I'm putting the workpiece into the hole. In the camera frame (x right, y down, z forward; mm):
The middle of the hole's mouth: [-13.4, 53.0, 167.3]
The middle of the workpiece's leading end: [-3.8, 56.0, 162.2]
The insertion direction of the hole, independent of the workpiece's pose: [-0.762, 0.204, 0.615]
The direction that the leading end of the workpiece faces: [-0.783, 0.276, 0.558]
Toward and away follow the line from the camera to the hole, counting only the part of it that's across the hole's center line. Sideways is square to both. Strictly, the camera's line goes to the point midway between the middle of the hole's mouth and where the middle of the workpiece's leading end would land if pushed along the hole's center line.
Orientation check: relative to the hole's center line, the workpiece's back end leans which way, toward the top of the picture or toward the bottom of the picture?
up
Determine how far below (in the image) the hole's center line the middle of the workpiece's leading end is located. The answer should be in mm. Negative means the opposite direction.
4.5
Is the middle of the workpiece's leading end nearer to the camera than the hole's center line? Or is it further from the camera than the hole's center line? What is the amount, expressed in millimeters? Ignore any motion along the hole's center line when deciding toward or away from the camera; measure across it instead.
3.2 mm further
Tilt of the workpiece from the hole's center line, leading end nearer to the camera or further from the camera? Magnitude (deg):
2° nearer
